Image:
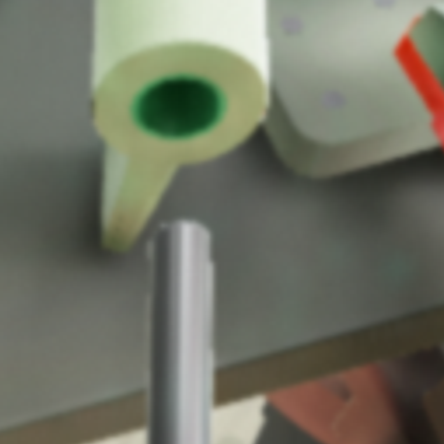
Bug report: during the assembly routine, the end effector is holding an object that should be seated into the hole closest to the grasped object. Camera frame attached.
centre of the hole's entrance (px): (178, 108)
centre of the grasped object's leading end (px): (179, 235)
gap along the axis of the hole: 33.8 mm
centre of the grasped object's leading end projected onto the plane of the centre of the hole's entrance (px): (179, 96)

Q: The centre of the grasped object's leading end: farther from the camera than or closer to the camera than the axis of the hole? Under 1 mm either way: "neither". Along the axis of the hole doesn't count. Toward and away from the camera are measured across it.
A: closer

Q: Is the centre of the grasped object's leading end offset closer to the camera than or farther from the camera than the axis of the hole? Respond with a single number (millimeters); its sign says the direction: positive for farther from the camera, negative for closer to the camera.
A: -3.3

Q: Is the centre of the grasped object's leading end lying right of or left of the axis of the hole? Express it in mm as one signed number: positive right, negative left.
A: 0.2

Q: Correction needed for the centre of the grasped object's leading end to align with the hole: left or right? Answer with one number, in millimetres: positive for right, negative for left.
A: -0.2
